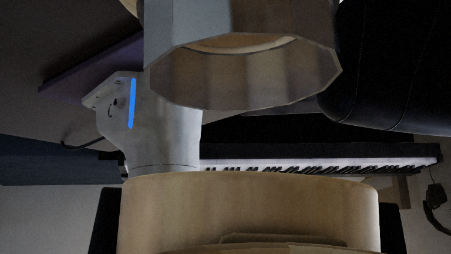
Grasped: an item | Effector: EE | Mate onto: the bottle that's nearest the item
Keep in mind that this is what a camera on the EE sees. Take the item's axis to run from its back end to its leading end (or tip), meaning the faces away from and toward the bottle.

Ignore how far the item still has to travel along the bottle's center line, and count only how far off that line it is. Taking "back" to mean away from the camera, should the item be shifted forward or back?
back
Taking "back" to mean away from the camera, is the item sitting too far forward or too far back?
too far forward
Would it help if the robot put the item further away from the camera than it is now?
Yes
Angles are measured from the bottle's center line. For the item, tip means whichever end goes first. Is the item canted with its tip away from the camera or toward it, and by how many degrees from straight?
Tip toward the camera, 2°
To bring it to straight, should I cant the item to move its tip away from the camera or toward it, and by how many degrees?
Tip away from the camera, 2°
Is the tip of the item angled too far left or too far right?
Too far right
